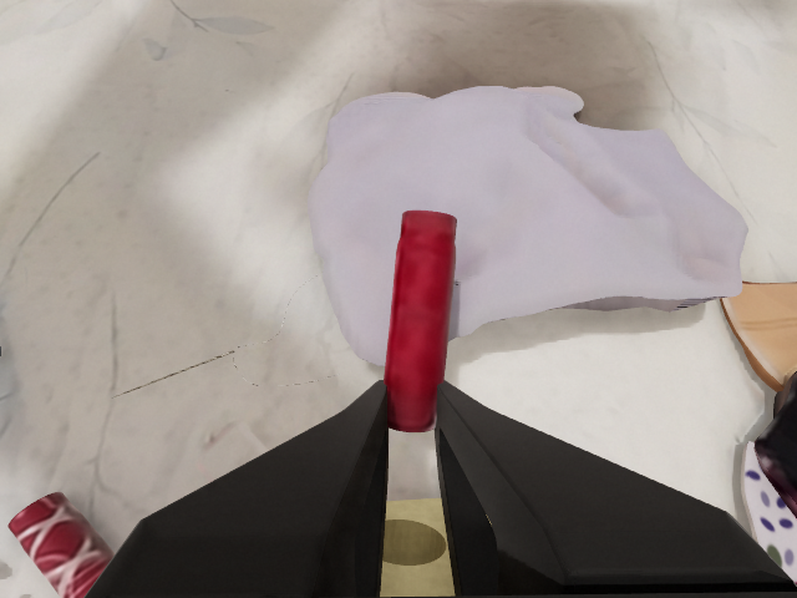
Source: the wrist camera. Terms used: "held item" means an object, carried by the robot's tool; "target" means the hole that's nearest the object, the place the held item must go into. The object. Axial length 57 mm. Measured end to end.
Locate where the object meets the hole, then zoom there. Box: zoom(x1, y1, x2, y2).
zoom(60, 108, 550, 598)
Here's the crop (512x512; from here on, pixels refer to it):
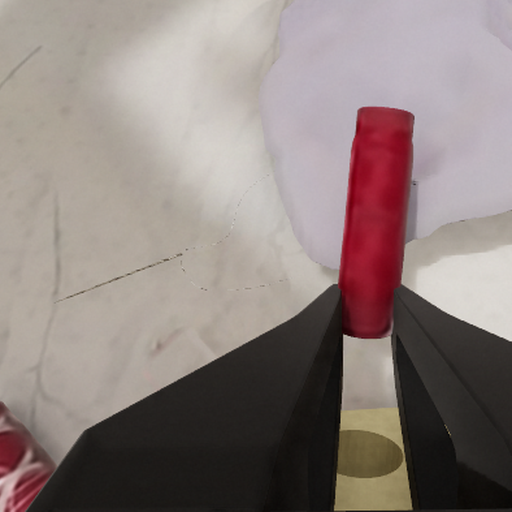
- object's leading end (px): (364, 330)
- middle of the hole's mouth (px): (359, 451)
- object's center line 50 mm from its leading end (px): (383, 139)
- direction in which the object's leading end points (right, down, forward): [-0.10, 1.00, 0.02]
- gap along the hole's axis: 29.8 mm
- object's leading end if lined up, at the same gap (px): (371, 333)
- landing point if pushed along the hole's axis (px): (352, 446)
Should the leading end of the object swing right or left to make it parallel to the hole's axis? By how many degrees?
0°
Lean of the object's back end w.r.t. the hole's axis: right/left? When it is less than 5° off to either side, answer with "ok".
ok
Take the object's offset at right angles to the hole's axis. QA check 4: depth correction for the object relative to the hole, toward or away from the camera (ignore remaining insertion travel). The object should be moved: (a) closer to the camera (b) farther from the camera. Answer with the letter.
a
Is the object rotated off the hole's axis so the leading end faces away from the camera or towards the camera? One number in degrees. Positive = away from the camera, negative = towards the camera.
3
